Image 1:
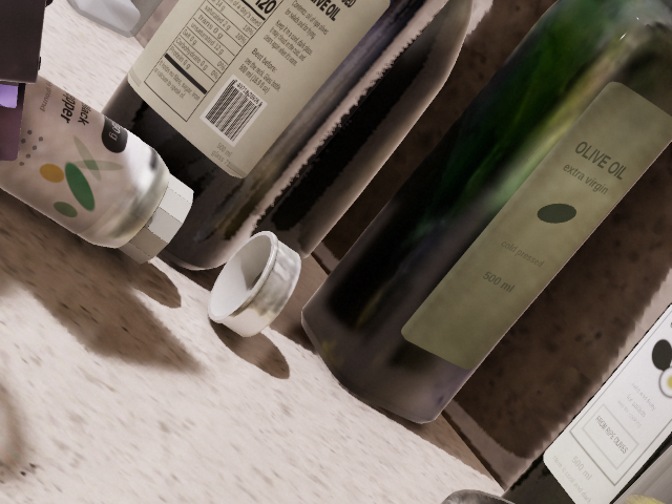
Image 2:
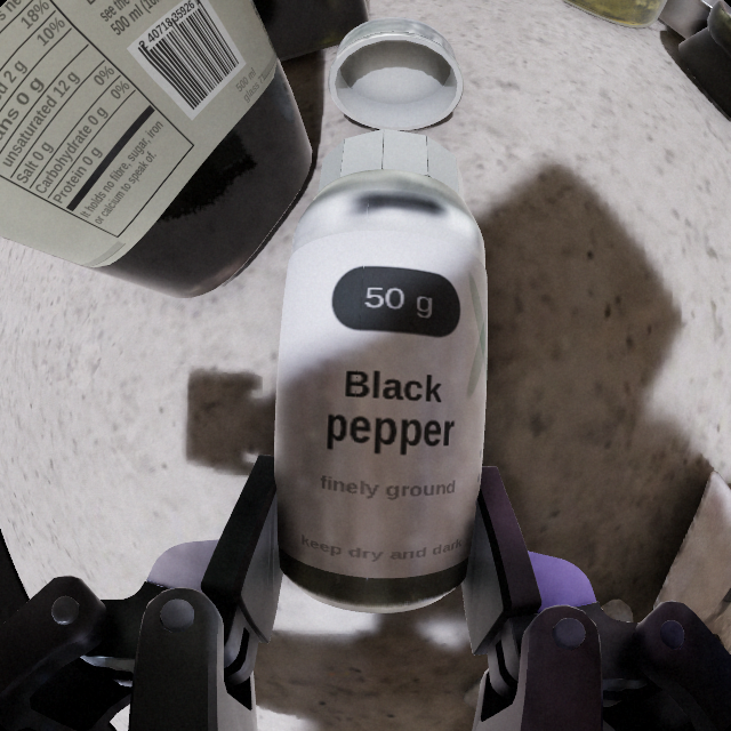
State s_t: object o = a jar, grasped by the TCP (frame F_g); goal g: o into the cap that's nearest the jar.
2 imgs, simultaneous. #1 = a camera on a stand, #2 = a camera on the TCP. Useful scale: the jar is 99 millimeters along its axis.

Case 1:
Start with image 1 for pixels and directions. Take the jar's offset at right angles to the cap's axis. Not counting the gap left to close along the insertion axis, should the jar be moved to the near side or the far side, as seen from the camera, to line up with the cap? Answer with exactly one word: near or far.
near
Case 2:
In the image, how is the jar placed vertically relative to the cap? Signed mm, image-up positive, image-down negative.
-1.3 mm
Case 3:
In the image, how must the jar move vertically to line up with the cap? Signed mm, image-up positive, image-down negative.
+1.3 mm
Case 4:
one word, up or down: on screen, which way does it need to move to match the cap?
up
